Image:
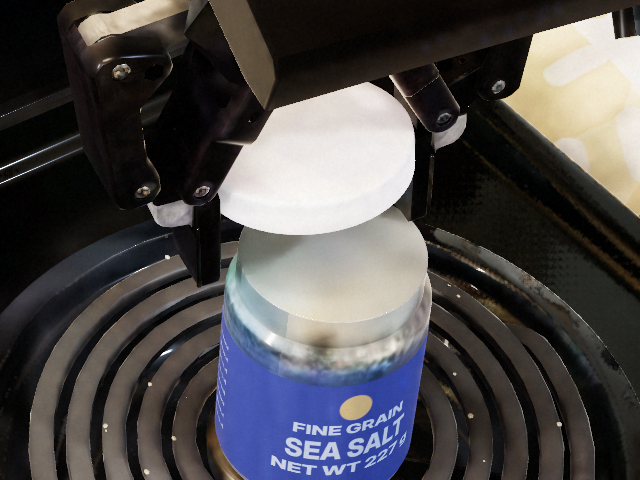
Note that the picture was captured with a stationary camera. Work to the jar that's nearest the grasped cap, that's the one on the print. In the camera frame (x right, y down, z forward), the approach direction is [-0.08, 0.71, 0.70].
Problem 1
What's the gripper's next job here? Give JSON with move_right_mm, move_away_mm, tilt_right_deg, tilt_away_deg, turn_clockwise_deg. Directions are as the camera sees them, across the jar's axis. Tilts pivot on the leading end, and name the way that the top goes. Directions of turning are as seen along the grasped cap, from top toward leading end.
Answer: {"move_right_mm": 11.3, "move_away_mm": -8.9, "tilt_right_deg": 7, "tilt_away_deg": -4, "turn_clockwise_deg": 0}

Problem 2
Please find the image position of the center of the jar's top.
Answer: [333, 251]

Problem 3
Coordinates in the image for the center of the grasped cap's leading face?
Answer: [305, 165]

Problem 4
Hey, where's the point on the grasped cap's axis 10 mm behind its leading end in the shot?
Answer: [304, 138]

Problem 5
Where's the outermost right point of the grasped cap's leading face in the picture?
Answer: [416, 167]

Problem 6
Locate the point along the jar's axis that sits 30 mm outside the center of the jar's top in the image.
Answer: [342, 179]

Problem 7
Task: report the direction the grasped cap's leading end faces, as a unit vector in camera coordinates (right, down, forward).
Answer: [0.03, 0.76, 0.64]

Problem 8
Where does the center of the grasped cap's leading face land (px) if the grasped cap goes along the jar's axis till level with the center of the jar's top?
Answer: [298, 227]

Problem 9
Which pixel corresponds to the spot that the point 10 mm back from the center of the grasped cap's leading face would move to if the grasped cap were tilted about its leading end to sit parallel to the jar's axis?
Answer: [308, 140]
